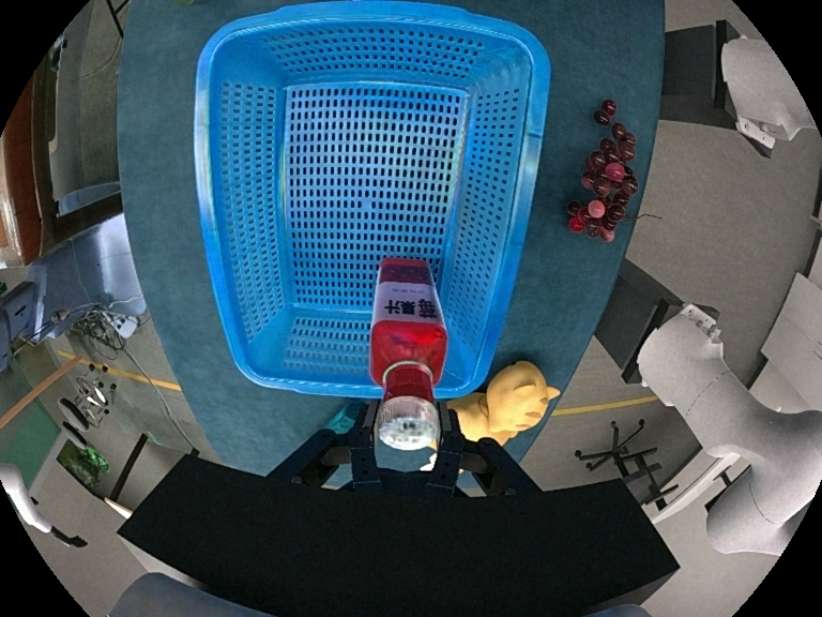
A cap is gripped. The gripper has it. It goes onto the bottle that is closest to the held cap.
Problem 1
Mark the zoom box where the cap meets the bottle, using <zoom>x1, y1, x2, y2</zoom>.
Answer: <zoom>340, 350, 450, 460</zoom>
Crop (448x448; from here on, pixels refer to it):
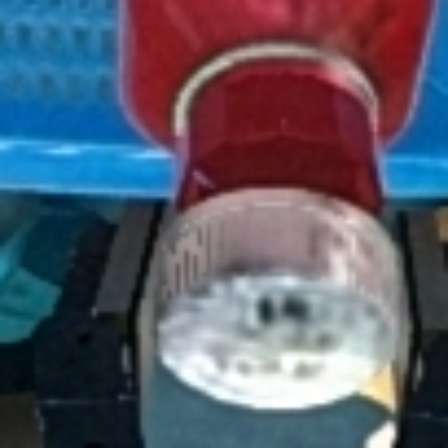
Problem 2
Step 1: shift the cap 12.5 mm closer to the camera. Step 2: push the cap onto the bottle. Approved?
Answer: Not yet. Tilt the cap's rear end 3.8° right, pivoting on its leading end. Then make that move, and push it straight on.
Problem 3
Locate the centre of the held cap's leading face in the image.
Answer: [277, 266]
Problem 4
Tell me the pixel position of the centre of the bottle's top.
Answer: [280, 203]
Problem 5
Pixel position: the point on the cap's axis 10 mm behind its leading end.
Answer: [275, 314]
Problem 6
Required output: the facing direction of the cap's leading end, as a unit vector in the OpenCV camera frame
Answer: [0.03, -0.53, 0.85]
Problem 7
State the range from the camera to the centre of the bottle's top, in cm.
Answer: 20.6 cm
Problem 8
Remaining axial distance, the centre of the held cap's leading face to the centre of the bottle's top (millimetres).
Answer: 3.2 mm
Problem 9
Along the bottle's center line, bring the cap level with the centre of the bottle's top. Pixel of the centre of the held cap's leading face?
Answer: [277, 252]
